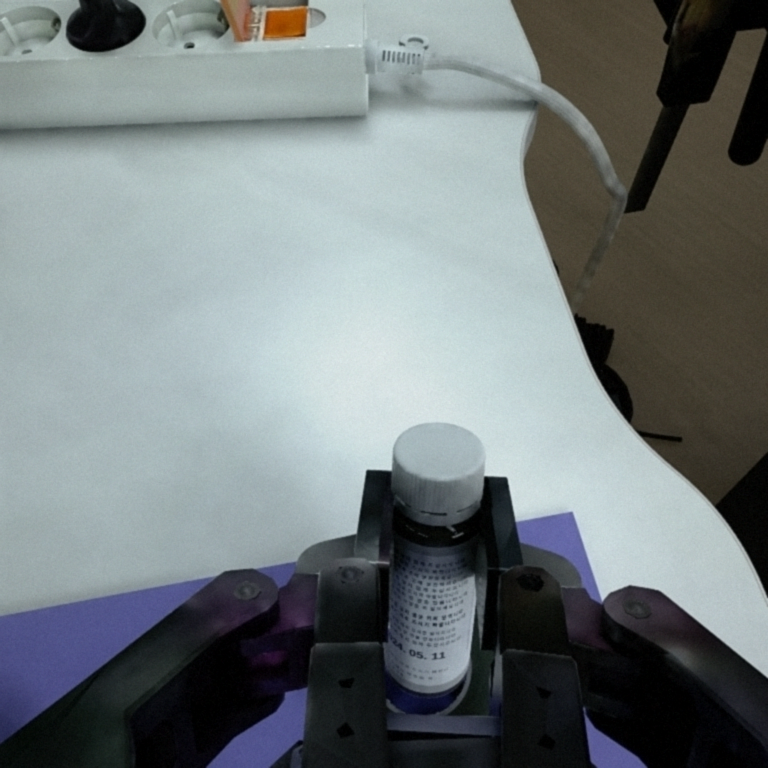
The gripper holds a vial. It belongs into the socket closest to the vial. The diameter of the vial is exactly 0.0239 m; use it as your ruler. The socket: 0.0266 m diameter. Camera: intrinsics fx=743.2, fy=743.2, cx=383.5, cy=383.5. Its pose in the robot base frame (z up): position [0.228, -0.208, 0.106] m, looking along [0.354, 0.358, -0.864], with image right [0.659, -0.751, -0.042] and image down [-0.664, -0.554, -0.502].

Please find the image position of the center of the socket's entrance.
[420, 665]
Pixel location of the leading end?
[426, 663]
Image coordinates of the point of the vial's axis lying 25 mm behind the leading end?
[429, 604]
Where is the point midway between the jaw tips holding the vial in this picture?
[434, 506]
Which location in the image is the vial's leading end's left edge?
[384, 662]
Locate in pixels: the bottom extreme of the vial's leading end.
[428, 700]
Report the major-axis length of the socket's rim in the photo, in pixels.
96
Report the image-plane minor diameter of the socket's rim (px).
90
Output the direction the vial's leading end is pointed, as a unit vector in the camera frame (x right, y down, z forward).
[-0.01, 0.83, 0.56]
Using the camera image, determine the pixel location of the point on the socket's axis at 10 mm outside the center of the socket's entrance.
[420, 659]
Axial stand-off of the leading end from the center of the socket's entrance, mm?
Can't tell exactly when looking along the axis: roughly 0 to 13 mm. A look from the side would settle it.
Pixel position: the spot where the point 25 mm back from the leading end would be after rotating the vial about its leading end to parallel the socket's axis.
[426, 645]
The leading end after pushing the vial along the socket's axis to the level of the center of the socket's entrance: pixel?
[426, 667]
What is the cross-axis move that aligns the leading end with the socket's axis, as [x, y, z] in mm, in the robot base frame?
[-0.4, 1.6, 0.0]
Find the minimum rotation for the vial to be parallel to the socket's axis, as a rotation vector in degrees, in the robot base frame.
[15, -21, 0]
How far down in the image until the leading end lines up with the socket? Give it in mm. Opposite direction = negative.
-0.8
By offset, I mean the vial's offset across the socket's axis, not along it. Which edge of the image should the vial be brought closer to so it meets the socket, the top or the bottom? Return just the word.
top
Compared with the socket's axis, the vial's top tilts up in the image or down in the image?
up
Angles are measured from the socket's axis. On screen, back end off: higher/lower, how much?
Higher, 26°
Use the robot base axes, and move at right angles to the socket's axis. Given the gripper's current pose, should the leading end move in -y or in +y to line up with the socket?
+y
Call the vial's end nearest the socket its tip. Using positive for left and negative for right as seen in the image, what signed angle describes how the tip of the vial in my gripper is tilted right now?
3°
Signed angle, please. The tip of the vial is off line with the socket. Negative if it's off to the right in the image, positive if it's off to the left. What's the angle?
3°
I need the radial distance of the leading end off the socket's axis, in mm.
1.7
